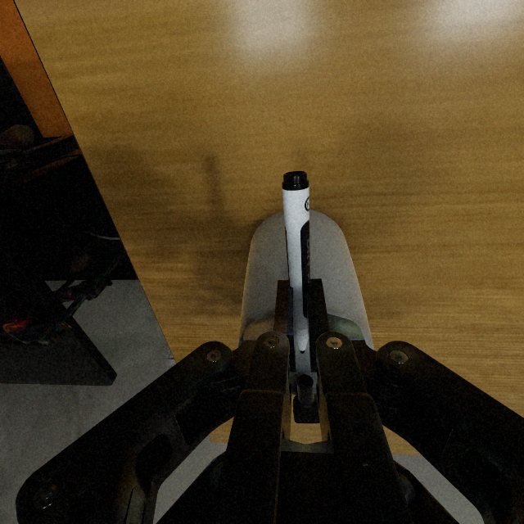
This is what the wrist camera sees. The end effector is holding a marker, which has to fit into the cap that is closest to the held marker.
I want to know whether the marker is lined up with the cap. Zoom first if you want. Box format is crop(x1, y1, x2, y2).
crop(270, 300, 370, 400)
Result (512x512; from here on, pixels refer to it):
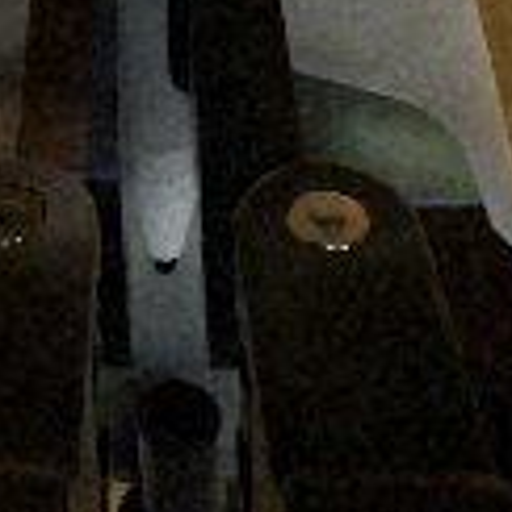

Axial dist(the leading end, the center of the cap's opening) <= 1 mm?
No
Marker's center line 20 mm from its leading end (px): (159, 131)
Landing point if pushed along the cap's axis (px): (175, 415)

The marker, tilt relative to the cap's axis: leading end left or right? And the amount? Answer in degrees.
1 degree left
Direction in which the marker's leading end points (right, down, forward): [0.10, 0.88, 0.47]
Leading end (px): (165, 275)

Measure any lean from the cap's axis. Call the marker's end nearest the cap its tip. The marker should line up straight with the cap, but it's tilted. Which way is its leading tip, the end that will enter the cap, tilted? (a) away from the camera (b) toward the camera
b

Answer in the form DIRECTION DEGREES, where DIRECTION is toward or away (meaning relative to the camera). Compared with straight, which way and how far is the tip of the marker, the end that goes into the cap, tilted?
toward 8
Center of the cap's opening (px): (178, 416)
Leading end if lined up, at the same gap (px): (169, 276)
